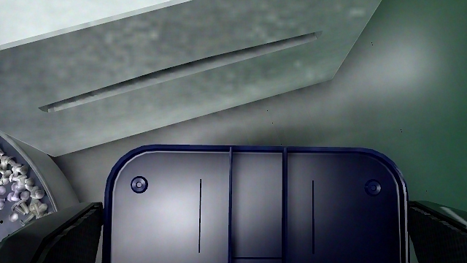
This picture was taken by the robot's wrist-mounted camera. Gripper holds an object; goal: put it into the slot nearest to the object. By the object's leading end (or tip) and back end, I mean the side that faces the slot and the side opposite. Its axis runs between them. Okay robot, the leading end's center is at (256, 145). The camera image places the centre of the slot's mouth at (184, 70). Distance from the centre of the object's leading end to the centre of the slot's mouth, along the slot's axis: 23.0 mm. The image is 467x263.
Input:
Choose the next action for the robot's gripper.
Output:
Tilt the object's back end 17° right and 7° to the near side, pivoting on its leading end. Move the object 11.3 mm left. Then slide it straight in.
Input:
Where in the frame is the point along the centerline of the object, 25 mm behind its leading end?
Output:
(256, 255)
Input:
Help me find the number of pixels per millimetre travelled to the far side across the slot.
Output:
1.6
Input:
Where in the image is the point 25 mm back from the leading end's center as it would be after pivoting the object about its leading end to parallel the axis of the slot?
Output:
(290, 252)
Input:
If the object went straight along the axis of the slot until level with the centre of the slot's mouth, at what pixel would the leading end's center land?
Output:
(229, 56)
